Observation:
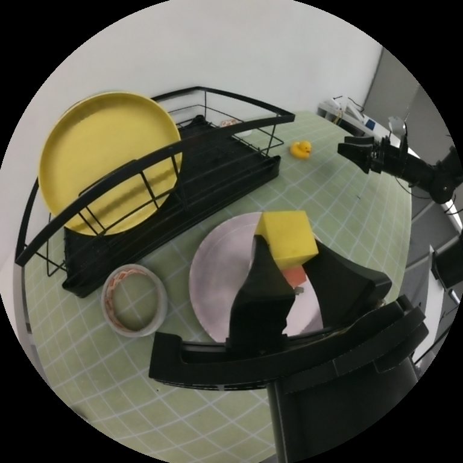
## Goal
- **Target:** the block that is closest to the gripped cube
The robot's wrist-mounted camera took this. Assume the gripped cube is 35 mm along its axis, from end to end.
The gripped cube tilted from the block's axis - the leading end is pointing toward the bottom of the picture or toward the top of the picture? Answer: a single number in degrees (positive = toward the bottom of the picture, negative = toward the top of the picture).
-3
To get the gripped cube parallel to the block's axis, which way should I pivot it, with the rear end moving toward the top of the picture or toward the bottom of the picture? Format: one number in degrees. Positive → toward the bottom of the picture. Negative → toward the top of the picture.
-3
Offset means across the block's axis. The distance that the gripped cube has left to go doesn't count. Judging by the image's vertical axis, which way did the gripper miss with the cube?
Up
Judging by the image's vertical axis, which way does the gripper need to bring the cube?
Down
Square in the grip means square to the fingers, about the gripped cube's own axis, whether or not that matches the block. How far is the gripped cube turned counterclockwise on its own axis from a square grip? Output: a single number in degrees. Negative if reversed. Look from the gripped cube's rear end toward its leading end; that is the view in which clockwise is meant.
6
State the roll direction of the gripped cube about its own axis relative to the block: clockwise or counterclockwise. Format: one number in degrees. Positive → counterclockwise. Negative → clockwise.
5
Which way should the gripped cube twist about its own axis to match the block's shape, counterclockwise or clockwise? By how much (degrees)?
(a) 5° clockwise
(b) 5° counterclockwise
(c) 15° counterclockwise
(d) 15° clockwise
a
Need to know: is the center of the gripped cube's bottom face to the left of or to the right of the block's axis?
left
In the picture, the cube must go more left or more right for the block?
More right
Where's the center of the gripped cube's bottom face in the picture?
x=276, y=250
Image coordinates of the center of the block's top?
x=286, y=263
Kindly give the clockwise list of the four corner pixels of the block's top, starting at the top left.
x=265, y=246, x=300, y=245, x=307, y=280, x=270, y=284
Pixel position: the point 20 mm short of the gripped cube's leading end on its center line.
x=284, y=240
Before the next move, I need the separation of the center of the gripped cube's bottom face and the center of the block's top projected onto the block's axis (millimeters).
10.6
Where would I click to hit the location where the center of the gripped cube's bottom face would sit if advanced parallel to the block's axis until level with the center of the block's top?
x=273, y=255
